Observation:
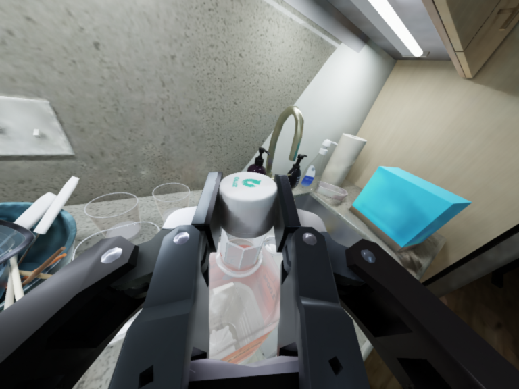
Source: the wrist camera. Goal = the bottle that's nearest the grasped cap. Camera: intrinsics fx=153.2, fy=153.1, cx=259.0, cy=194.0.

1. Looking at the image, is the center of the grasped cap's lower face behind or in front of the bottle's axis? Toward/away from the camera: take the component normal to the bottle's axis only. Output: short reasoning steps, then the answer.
Bottom at (247, 217), bottle at (244, 231)
Gap along the axis ≈ 8.5 mm
Pushed straight on, it lands at (245, 227)
Its miss has a component of 4.0 px away from the viewer
Scale that way ≈ 1.21 px/mm
Offset = 4.0 / 1.21 = 3.3 mm
So: behind
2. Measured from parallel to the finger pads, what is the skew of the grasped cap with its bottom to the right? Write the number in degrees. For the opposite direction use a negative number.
0
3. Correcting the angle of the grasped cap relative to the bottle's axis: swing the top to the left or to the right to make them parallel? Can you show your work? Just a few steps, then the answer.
Bottom at (247, 217)
20 mm back along its center line: (248, 189)
If it were straight, that would be at (253, 189)
The difference has a component of 5.1 px to the left
At about 1.9 px/mm, that's 5.1 / 1.9 = 2.7 mm
Its top leans asin(2.7 / 20) = 8° that way, so its bottom points to the right
So: right
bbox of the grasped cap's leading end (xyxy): [219, 201, 274, 238]
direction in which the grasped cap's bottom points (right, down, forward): [-0.08, 0.83, 0.56]
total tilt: 8°
